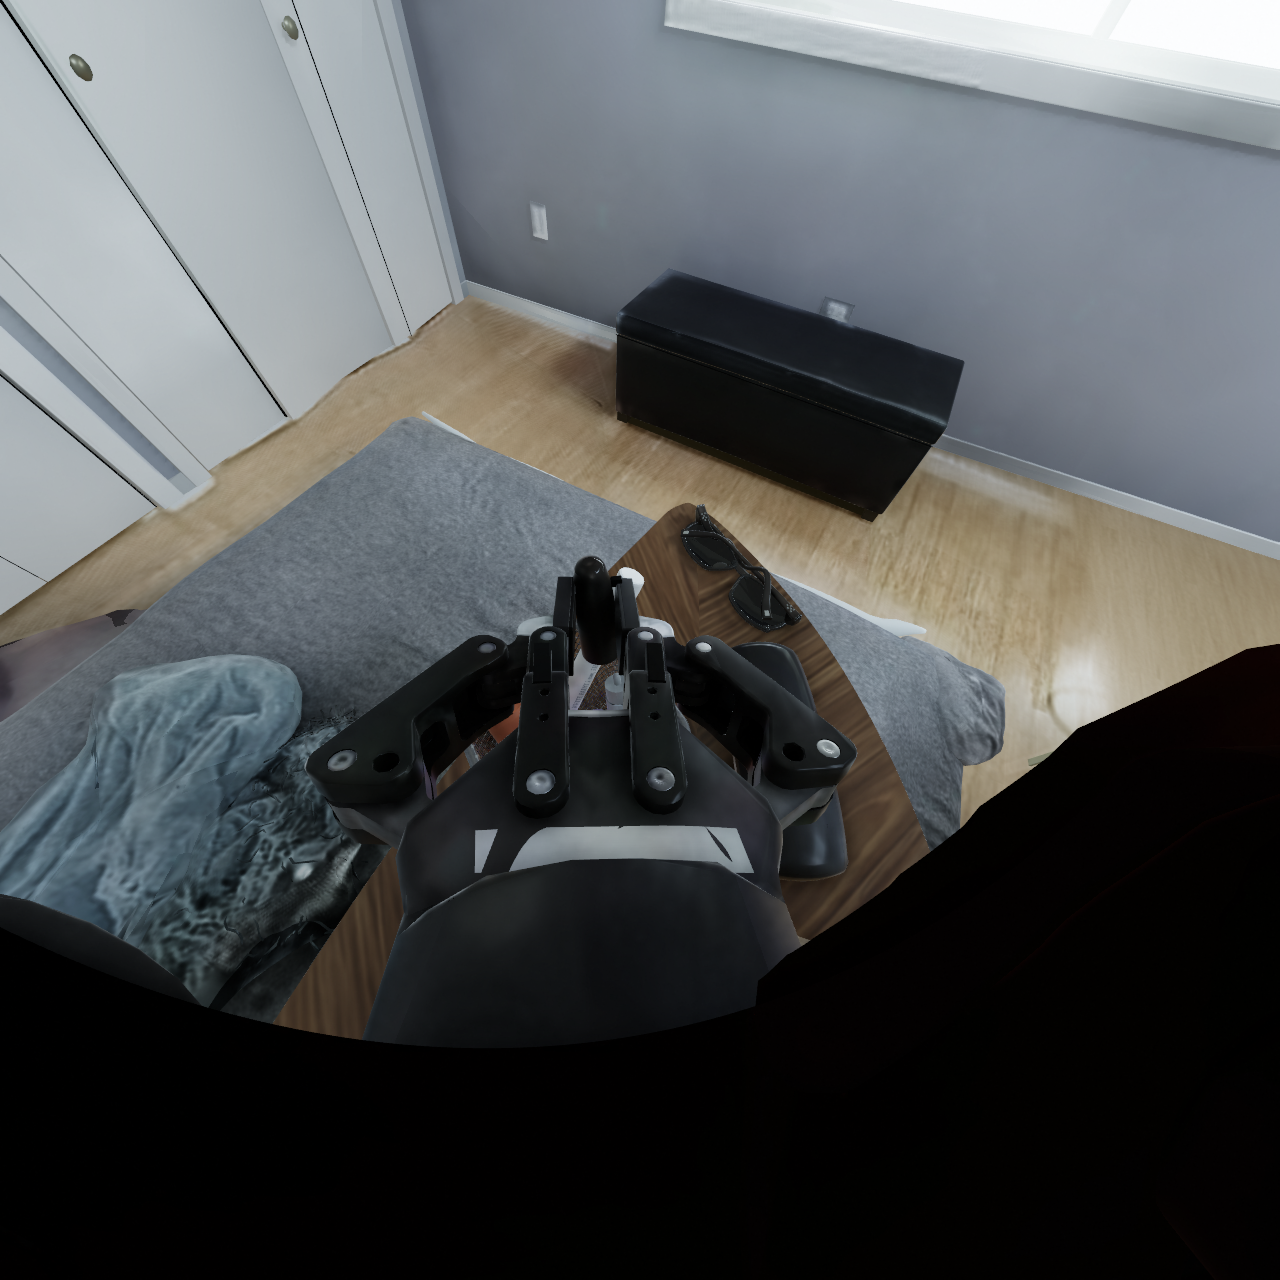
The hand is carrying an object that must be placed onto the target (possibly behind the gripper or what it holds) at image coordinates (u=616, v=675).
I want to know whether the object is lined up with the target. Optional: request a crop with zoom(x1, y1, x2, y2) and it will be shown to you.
zoom(550, 590, 680, 720)
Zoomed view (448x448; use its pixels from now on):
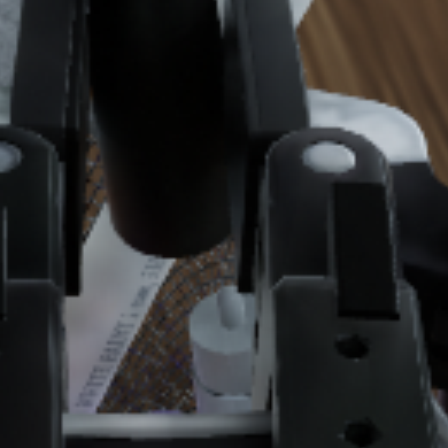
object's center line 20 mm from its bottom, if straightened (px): (167, 129)

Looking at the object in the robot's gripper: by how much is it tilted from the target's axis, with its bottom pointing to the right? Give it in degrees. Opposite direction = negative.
1

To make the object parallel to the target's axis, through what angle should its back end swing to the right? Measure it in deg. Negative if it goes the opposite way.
1

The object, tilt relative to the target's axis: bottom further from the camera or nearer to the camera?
nearer

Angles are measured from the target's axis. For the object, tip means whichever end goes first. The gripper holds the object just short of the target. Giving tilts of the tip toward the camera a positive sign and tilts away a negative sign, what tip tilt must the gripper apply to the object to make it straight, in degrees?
-11°

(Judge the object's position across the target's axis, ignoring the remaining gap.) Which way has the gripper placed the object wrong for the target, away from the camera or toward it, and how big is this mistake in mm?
Toward the camera, 1.8 mm.
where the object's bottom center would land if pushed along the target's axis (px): (190, 307)
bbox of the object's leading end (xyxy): [109, 155, 244, 259]
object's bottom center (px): (177, 206)
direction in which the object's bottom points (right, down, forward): [0.02, 0.66, 0.75]
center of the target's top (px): (229, 293)
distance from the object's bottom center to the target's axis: 6.5 mm
